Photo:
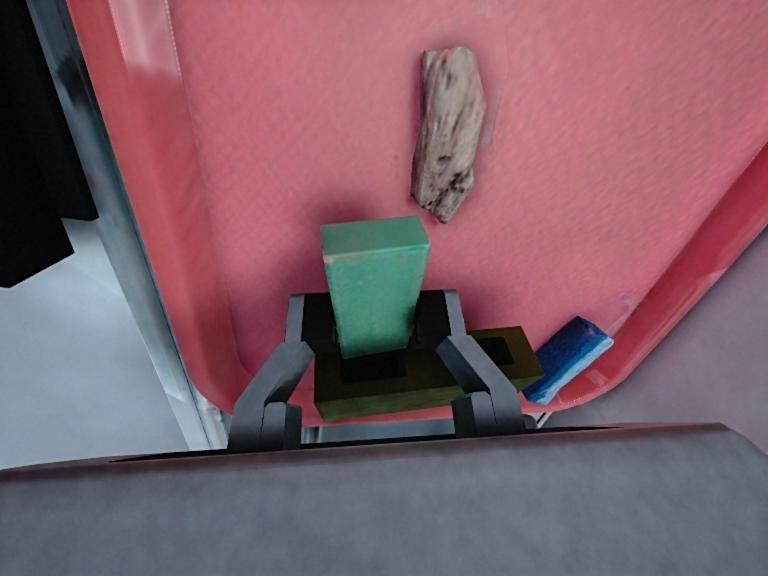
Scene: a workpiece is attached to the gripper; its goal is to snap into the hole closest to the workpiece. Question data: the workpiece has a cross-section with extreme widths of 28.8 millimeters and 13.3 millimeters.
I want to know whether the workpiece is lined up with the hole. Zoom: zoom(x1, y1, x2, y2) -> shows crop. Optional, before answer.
zoom(240, 190, 470, 420)
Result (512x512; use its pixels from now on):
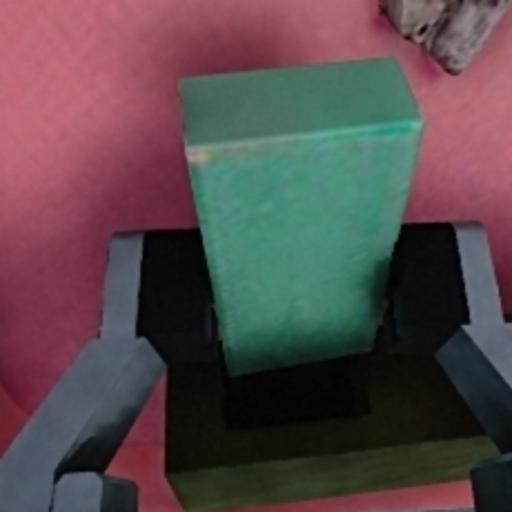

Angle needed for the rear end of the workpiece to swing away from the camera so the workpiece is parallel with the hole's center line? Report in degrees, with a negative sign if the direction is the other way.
-1

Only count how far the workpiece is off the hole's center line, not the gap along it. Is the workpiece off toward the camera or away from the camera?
away from the camera

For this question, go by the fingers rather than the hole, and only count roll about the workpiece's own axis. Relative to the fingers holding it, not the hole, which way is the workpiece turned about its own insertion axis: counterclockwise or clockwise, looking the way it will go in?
Counterclockwise

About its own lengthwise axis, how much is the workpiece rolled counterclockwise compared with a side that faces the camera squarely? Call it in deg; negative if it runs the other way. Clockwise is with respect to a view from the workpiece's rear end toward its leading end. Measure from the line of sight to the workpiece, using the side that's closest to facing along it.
11

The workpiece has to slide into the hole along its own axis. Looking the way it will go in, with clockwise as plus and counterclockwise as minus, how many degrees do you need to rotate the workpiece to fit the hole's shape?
+4°

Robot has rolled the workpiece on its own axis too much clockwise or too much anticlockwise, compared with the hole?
anticlockwise
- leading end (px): (296, 335)
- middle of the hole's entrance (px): (293, 387)
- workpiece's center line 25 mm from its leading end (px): (297, 266)
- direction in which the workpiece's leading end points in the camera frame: [-0.04, 0.62, 0.78]
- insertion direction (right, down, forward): [-0.06, 0.60, 0.80]
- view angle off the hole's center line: 21 deg
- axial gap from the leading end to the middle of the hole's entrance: 6.6 mm
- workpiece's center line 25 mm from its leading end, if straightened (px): (300, 269)
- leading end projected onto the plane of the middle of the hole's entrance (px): (295, 349)
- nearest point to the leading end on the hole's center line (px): (294, 374)
